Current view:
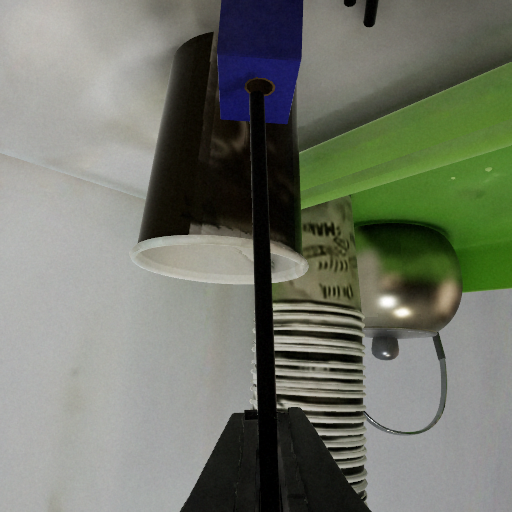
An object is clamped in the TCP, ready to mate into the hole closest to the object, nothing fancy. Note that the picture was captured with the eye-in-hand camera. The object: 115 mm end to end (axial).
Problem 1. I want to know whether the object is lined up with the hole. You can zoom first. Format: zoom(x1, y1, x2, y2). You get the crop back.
zoom(160, 0, 390, 230)
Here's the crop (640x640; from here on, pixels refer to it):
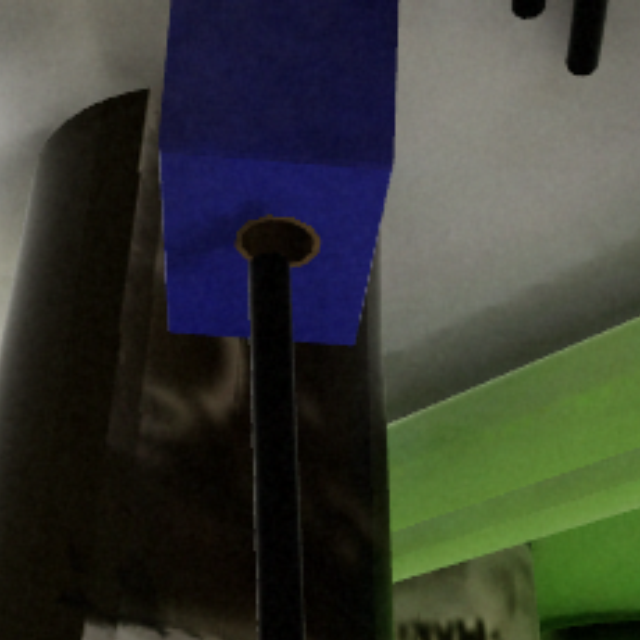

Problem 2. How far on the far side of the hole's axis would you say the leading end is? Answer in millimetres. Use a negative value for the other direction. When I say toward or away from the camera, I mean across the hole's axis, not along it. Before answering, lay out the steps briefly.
Leading end at [269, 266], hole at [277, 243]
Gap along the axis ≈ 6.9 mm
Pushed straight in, it lands at [272, 206]
Its miss has a component of 35.9 px to the near side
Scale that way ≈ 6.07 px/mm
Offset = 35.9 / 6.07 = 5.9 mm
Answer: -5.9

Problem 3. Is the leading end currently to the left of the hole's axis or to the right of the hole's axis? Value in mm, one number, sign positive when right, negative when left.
-0.7

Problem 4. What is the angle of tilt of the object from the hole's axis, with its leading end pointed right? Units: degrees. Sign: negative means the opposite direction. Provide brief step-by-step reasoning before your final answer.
Leading end at [269, 266]
30 mm back along its center line: [278, 536]
If it were straight, that would be at [252, 547]
The difference has a component of 25.0 px right
At about 10.77 px/mm, that's 25.0 / 10.77 = 2.3 mm
Its back end leans asin(2.3 / 30) = 4° that way, so its leading end points left
Answer: -4

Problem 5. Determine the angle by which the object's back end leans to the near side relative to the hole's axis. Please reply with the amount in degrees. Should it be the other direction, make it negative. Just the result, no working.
5

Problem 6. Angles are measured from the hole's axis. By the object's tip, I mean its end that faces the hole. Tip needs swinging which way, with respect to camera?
Toward the camera.

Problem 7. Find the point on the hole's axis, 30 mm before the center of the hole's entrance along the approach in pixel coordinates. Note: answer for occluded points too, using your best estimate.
[262, 505]
